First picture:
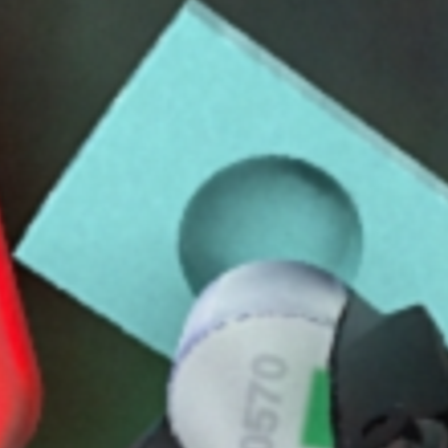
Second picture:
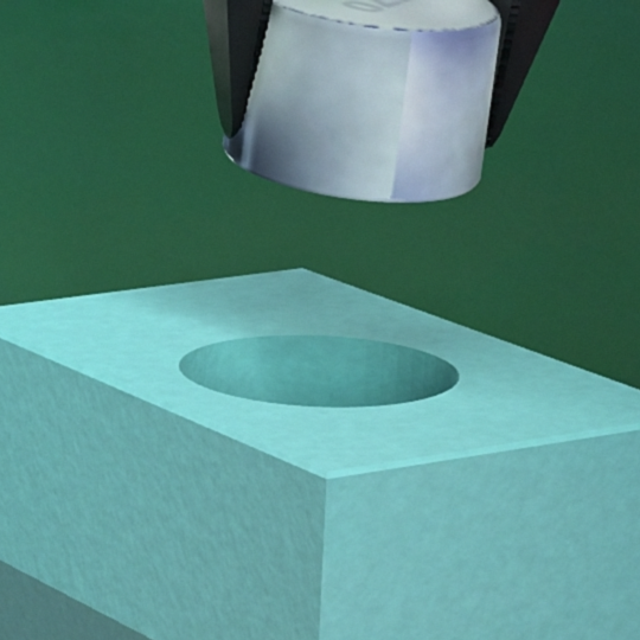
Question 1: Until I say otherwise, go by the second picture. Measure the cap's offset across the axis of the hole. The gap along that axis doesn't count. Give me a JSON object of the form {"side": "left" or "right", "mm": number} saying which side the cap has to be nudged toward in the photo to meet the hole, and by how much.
{"side": "left", "mm": 2.7}

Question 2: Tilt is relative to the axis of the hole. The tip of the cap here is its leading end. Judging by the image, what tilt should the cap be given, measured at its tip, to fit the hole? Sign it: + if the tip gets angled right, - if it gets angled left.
5°

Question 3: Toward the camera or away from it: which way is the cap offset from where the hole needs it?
Away

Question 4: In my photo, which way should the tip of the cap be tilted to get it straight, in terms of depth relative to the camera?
Toward the camera
